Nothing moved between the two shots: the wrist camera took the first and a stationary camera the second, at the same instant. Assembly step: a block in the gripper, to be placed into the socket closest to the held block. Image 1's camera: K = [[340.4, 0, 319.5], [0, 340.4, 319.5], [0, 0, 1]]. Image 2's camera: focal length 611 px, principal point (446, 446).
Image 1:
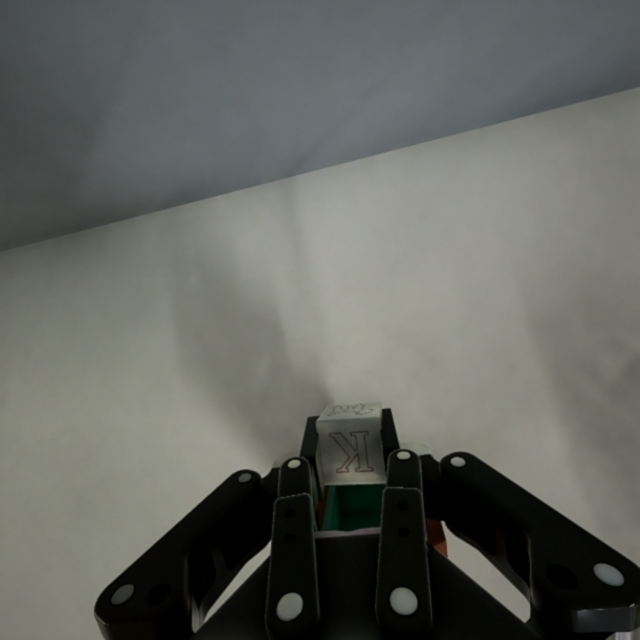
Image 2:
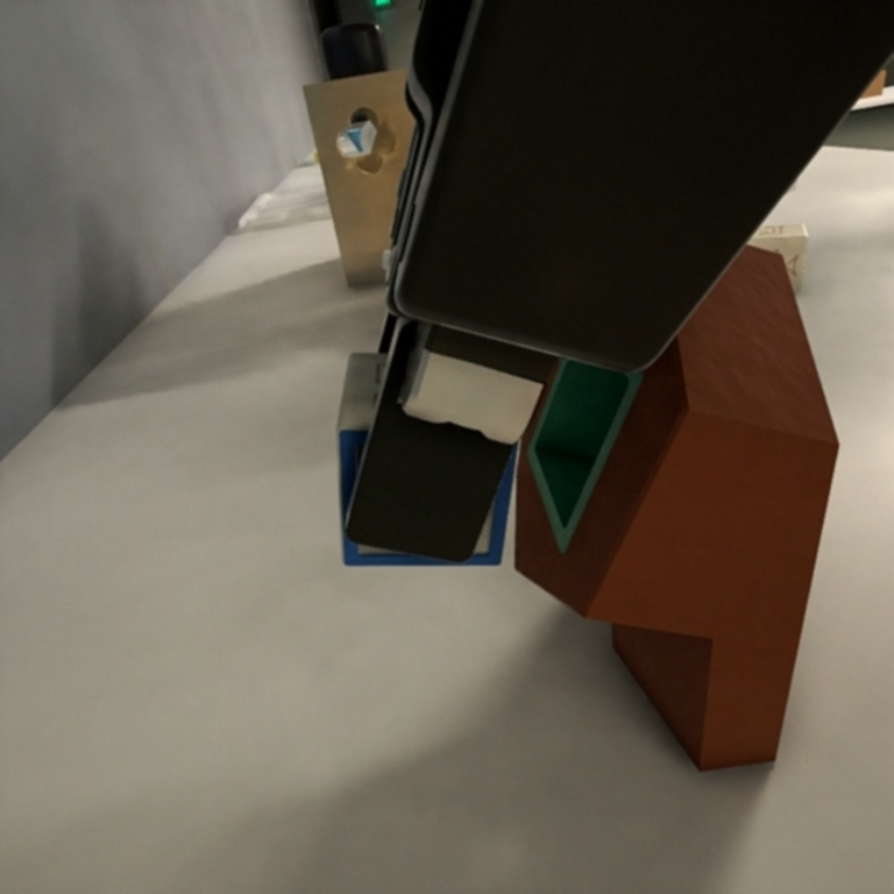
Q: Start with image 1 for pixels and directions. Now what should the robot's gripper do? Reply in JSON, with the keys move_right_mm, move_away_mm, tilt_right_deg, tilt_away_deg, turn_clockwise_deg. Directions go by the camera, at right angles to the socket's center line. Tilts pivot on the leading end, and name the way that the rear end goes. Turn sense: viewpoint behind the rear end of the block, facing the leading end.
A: {"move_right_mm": 0.6, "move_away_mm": -10.3, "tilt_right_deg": -1, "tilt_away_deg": -12, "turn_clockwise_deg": -3}
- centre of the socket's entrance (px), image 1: (364, 506)
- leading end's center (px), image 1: (358, 470)
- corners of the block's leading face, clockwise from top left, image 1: (333, 459), (389, 457), (388, 484), (322, 486)
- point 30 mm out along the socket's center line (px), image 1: (356, 449)
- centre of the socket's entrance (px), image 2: (573, 420)
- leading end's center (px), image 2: (500, 457)
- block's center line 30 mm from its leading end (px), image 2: (345, 455)
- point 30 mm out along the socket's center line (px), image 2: (423, 387)
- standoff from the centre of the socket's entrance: 1.20 cm
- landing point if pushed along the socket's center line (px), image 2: (557, 468)
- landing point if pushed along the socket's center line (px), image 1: (361, 491)

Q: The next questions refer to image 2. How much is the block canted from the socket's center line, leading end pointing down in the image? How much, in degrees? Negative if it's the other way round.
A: -11

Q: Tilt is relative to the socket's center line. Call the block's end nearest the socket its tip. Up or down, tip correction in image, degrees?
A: Down 11°
